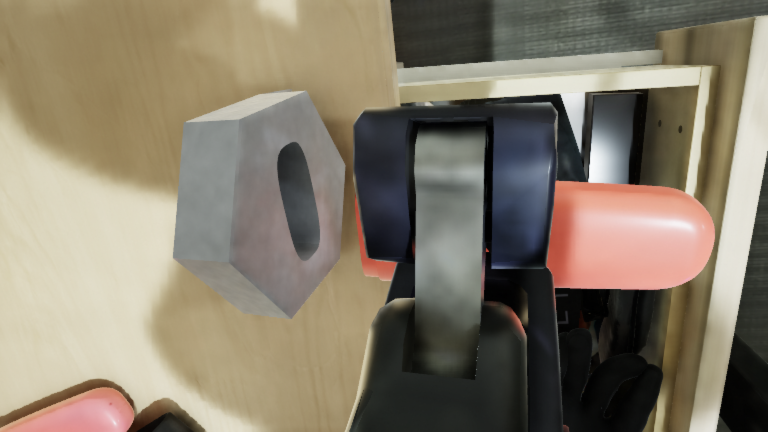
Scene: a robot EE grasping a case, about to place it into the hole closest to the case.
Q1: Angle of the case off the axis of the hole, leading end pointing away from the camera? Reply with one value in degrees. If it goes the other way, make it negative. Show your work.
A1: If it were straight, the case would be seen about 67° from end-on
It's seen about 73° from end-on
Its back end leans 73 - 67 = 6° away from the camera, so its leading end points towards the camera
Final answer: -6
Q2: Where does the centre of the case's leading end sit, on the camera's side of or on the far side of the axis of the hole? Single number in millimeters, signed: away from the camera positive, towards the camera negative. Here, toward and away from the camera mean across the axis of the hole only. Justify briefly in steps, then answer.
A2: Leading end at x=364, y=228, hole at x=300, y=203
Gap along the axis ≈ 15.5 mm
Pushed straight in, it lands at x=329, y=227
Its miss has a component of 29.6 px away from the camera
Scale that way ≈ 1.29 px/mm
Offset = 29.6 / 1.29 = 22.9 mm
Final answer: +22.9
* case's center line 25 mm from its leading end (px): x=427, y=230
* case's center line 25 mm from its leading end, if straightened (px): x=426, y=231
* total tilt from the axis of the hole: 6 deg
